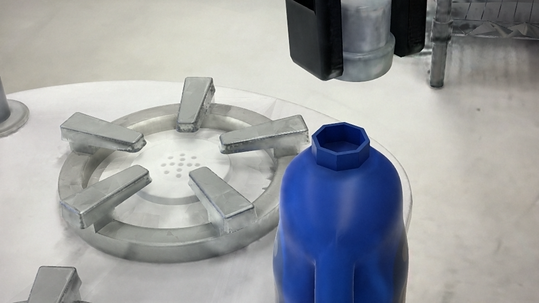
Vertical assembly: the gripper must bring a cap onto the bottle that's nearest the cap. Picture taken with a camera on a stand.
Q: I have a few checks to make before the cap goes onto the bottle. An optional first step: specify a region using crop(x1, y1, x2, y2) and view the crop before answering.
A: crop(210, 0, 480, 270)
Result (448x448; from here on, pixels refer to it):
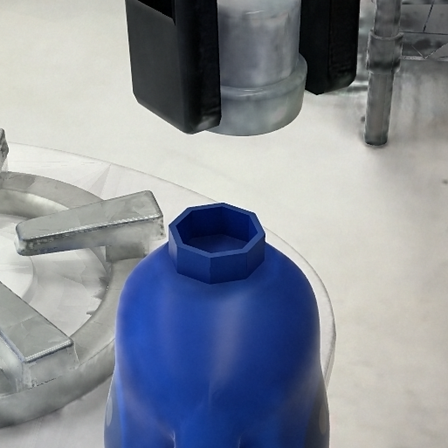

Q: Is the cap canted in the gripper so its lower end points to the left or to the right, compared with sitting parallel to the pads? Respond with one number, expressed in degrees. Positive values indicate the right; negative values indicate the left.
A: +1

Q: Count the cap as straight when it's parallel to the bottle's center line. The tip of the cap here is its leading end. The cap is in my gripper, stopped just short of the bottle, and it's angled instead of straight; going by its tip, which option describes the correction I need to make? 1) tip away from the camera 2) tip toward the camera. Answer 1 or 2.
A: 2

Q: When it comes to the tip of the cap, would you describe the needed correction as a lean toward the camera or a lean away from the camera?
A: Toward

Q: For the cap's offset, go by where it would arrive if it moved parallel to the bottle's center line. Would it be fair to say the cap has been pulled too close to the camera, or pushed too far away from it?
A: pulled

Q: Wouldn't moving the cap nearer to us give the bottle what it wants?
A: No

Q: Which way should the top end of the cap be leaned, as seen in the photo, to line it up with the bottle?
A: Left

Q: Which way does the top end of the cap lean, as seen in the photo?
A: Right
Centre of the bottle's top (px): (216, 228)
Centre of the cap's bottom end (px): (234, 100)
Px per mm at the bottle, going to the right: 5.0
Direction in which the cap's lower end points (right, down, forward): [-0.02, 0.76, 0.65]
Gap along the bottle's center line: 32.1 mm
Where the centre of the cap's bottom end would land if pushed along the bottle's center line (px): (232, 242)
